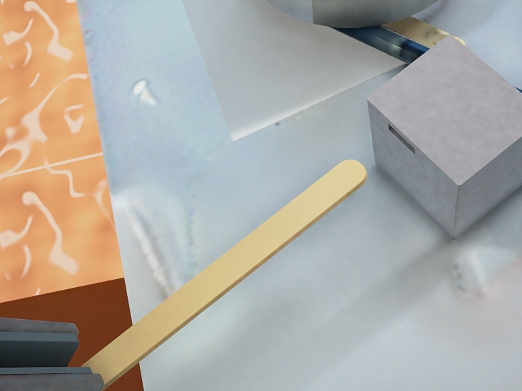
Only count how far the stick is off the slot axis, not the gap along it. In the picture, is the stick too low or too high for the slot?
It's too high in the picture.
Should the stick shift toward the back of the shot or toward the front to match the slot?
Toward the back
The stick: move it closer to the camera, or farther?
Farther
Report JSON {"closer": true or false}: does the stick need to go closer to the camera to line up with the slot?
{"closer": false}
